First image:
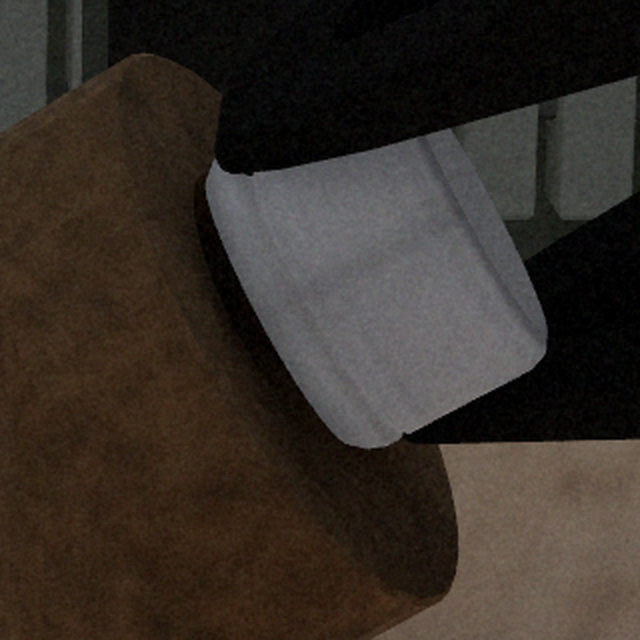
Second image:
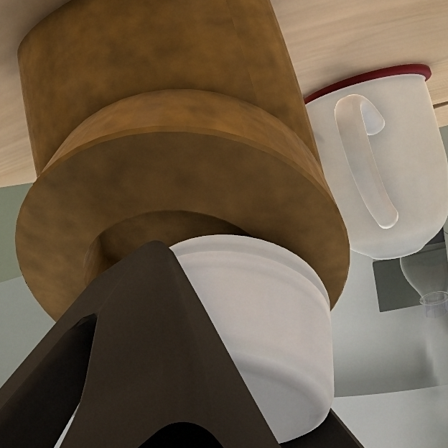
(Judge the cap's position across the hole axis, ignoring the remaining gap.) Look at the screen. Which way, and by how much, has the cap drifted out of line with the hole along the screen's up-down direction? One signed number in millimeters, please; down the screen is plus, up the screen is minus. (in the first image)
-1.8 mm
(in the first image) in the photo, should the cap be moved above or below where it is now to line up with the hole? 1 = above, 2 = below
2
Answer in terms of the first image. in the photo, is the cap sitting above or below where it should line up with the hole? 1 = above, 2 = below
1
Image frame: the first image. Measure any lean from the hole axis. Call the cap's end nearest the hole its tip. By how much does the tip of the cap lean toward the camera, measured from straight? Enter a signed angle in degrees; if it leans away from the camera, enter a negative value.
8°
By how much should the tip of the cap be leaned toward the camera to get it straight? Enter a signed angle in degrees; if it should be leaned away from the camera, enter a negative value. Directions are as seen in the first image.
-8°
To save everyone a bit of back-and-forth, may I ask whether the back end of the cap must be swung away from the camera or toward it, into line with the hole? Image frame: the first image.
Toward
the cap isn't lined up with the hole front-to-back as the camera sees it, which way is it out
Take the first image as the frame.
forward, toward the camera
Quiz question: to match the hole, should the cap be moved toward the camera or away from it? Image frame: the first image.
Away from it
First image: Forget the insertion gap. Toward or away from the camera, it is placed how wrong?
Too much toward the camera
